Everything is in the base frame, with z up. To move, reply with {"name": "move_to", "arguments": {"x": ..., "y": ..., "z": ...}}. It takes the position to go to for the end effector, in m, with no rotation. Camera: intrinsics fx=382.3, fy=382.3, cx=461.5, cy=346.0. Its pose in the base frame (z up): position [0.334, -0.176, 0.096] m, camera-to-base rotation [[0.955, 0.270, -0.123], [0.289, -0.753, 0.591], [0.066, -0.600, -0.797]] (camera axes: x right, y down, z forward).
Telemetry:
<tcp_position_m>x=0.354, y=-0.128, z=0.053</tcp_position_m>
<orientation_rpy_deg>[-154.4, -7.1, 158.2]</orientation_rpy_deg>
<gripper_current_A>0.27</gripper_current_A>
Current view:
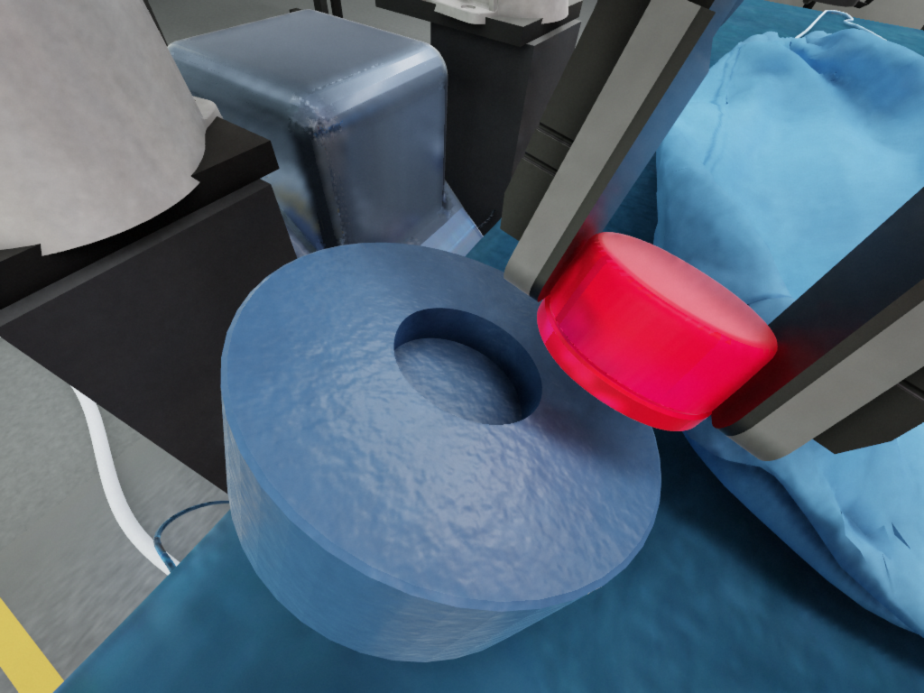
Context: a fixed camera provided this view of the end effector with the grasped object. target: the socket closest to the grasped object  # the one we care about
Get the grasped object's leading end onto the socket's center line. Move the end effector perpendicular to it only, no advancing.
{"name": "move_to", "arguments": {"x": 0.333, "y": -0.123, "z": 0.057}}
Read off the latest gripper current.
0.27 A
